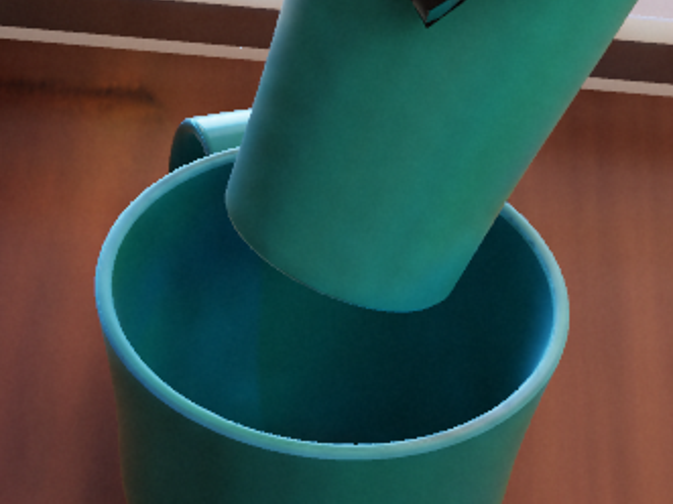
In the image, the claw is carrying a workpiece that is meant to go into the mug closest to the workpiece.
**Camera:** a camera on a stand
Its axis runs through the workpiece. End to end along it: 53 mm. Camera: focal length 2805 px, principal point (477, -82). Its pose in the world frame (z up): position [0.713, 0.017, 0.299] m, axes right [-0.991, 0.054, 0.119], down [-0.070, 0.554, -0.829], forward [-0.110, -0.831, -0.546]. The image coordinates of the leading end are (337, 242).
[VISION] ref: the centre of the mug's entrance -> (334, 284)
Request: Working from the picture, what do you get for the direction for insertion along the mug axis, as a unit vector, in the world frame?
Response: [0.00, 0.00, -1.00]
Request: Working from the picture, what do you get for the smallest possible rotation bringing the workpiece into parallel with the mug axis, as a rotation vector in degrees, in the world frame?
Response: [-11, 17, 0]
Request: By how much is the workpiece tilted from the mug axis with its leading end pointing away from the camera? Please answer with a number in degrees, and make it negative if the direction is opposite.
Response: -13
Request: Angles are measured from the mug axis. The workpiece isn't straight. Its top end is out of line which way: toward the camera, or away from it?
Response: away
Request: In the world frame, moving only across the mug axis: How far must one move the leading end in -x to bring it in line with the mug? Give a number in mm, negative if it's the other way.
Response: 0
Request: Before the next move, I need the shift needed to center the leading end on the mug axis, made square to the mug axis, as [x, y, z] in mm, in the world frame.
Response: [-0.3, -0.2, 0.0]
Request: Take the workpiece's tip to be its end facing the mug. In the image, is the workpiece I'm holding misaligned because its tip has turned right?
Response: No
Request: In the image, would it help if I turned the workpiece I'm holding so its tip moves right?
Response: Yes
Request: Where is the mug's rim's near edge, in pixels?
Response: (316, 440)
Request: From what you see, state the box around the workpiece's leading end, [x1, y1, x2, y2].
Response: [222, 173, 451, 316]
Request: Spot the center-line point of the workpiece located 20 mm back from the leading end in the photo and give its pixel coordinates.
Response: (400, 104)
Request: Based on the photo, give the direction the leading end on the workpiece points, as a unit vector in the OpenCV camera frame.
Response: [-0.39, 0.86, 0.33]
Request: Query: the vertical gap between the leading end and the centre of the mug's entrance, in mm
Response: 7
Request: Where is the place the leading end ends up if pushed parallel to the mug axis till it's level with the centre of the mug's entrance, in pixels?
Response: (332, 285)
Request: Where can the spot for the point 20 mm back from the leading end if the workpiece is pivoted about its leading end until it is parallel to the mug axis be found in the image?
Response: (353, 112)
